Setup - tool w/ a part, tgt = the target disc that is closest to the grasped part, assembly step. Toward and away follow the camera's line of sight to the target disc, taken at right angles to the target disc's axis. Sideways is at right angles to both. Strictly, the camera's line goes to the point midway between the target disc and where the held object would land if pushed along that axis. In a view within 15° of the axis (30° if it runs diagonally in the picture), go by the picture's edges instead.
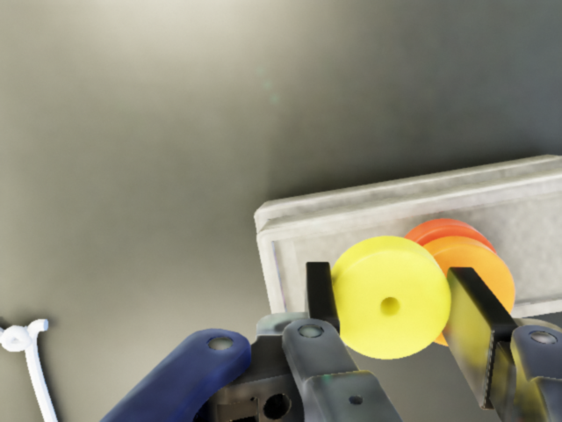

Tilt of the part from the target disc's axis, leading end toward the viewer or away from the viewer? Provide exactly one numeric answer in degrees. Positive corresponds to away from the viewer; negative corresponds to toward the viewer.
-6
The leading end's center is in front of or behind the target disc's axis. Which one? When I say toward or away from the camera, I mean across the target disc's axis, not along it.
In front
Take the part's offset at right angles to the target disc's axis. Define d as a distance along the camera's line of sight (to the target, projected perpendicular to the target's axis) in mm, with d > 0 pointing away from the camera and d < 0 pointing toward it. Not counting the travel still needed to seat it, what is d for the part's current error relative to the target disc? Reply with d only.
-17.7
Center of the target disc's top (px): (460, 297)
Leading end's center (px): (384, 288)
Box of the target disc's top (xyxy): [406, 245, 516, 348]
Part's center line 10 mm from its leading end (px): (389, 304)
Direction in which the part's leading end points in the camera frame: [0.01, -0.31, 0.95]
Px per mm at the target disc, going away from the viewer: 3.0
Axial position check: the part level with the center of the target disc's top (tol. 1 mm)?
No
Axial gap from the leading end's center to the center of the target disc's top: 9.6 mm
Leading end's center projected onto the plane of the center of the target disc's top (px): (380, 278)
